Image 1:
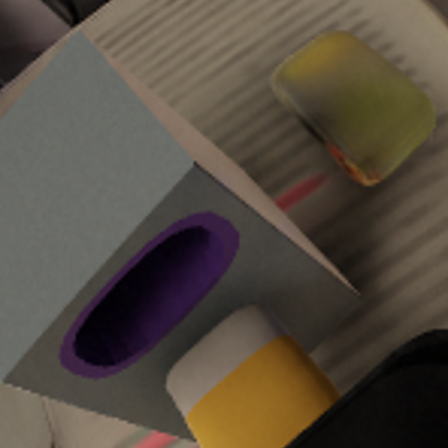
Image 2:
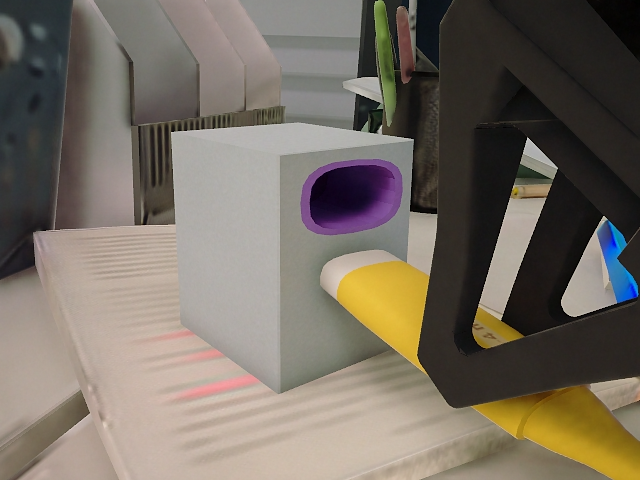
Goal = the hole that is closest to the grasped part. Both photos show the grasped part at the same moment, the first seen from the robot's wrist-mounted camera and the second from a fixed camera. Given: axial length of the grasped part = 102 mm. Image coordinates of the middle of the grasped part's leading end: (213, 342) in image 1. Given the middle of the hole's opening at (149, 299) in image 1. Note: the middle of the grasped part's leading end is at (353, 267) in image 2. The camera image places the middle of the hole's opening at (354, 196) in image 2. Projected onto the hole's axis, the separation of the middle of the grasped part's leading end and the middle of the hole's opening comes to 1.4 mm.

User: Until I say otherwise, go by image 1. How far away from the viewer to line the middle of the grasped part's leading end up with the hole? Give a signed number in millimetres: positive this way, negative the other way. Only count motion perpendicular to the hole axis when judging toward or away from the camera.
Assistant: -20

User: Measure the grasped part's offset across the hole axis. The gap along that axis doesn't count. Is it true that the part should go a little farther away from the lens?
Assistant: No

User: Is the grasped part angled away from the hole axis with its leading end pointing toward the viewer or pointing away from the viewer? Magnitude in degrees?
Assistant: Toward, 11°

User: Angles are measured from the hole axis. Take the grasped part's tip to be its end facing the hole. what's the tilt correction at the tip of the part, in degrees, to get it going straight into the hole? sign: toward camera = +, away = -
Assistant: -11°
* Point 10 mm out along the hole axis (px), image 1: (175, 338)
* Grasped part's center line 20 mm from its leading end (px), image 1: (271, 424)
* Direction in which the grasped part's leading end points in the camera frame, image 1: [-0.57, -0.71, 0.40]
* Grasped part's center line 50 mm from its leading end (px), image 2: (487, 362)
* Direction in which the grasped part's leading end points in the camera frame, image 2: [-0.58, -0.40, 0.71]
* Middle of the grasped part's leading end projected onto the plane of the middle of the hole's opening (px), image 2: (349, 266)
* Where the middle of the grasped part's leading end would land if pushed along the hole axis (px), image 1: (210, 337)

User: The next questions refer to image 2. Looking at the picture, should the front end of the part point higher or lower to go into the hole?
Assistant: lower

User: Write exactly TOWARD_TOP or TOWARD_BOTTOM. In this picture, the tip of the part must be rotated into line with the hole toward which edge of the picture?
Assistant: TOWARD_BOTTOM
